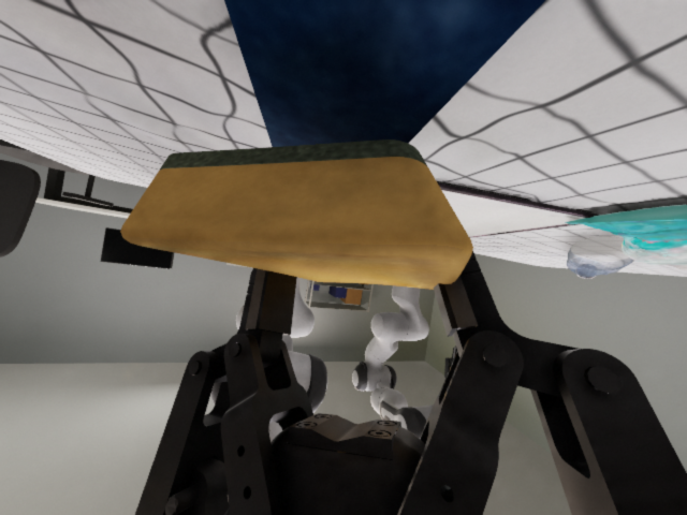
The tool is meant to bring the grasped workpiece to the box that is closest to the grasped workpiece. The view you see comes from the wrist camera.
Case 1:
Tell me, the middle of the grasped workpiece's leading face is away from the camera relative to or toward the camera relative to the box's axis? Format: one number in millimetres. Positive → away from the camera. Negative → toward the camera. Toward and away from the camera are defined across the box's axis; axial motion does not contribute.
14
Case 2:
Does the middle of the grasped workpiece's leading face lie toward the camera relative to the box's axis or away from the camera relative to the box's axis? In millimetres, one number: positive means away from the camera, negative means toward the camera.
14
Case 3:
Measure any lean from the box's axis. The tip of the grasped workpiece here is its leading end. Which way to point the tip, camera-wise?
Toward the camera.
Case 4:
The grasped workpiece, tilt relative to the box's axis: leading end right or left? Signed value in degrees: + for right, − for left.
-3
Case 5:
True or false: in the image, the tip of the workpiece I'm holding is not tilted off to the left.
False
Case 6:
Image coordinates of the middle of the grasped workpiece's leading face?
[340, 214]
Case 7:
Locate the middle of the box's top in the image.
[334, 137]
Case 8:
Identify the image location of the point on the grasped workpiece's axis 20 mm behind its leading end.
[335, 257]
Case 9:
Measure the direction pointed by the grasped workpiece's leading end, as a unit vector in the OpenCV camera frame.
[0.09, -0.98, 0.17]
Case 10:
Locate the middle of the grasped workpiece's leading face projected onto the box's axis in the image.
[323, 204]
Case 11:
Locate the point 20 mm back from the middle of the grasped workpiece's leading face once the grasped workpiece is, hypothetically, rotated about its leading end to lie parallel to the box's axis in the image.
[333, 257]
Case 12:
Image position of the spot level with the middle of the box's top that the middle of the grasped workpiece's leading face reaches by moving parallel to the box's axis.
[348, 157]
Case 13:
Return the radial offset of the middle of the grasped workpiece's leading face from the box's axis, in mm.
16
